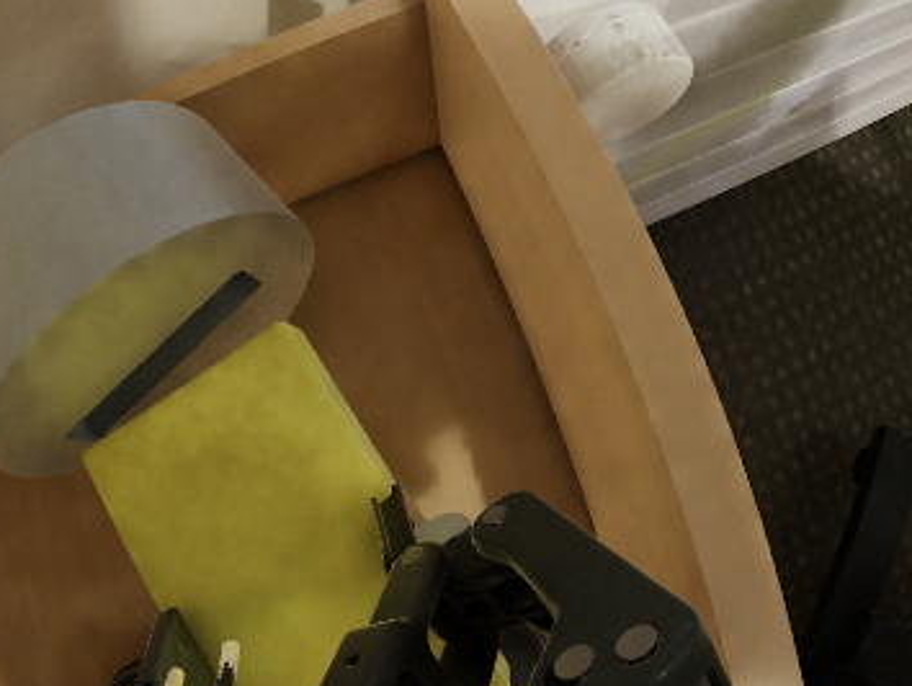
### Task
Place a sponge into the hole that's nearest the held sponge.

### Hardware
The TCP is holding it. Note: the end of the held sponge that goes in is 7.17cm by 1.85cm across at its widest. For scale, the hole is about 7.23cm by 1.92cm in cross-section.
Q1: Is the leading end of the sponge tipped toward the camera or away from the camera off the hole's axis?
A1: toward
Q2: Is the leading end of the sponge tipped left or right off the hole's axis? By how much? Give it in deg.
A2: 8 degrees right
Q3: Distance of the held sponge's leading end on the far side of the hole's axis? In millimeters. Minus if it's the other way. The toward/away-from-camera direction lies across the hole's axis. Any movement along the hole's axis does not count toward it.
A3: +0.1
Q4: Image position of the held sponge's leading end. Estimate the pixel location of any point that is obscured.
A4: (186,391)
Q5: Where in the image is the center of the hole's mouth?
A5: (161,362)
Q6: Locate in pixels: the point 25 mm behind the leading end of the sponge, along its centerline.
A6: (230,468)
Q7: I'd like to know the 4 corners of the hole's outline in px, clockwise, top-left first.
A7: (60,439), (239,268), (264,283), (97,440)
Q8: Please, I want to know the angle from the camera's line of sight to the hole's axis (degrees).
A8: 67
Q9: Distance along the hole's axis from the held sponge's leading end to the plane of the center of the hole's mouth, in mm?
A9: 11.5 mm
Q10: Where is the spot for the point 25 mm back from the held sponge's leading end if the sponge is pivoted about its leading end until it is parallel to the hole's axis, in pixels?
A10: (239,461)
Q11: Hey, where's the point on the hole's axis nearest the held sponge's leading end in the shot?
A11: (183,393)
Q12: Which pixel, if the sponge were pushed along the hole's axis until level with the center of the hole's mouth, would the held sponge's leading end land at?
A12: (164,360)
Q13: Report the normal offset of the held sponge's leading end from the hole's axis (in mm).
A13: 0.9
